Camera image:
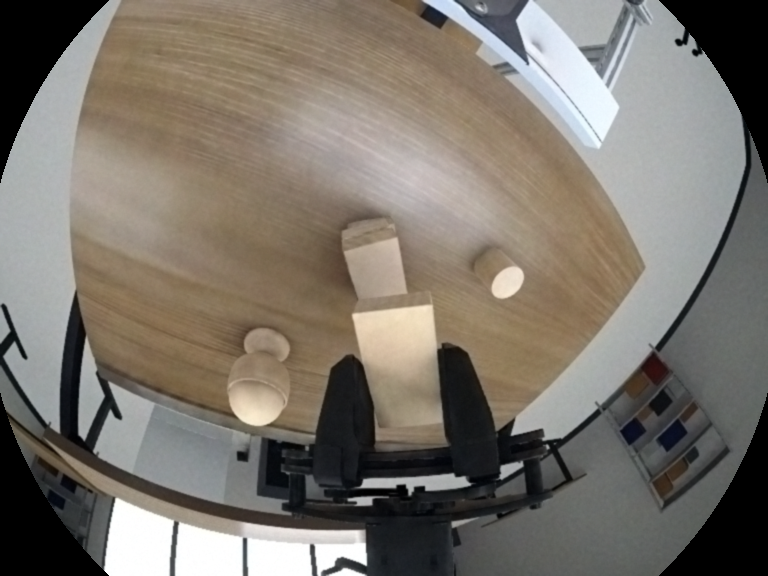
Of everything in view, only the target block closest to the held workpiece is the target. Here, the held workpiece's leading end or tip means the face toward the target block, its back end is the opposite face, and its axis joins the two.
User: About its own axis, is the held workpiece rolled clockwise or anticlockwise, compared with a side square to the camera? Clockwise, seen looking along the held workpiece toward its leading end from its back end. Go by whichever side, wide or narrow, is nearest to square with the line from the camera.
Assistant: anticlockwise
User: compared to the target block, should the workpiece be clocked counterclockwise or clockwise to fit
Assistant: counterclockwise
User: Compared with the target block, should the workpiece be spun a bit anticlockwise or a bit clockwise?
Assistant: anticlockwise
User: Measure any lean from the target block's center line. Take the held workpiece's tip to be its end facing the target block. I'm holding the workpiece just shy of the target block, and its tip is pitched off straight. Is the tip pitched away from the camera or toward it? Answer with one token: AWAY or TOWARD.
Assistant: AWAY
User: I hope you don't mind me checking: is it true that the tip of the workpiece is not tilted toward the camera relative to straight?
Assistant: Yes
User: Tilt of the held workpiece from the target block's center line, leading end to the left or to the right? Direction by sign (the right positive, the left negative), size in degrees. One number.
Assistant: 10
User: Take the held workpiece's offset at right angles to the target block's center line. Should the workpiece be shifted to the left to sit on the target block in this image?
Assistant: Yes
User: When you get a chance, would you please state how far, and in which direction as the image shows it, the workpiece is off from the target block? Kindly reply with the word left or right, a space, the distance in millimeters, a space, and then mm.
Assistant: right 1.3 mm
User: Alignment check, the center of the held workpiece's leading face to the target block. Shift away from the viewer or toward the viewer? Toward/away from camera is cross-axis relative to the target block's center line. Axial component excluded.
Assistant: toward
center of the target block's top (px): (381, 290)
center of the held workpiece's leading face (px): (403, 357)
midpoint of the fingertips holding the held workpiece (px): (401, 357)
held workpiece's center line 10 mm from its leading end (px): (402, 370)
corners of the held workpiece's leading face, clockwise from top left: (357, 299), (429, 290), (440, 402), (381, 407)
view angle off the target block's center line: 34°
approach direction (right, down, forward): [-0.16, -0.53, 0.83]
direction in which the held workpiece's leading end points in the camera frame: [0.09, -0.31, 0.95]
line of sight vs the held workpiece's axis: 33°
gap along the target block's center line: 48.9 mm
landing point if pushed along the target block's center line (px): (385, 296)
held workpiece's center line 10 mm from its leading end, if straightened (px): (408, 374)
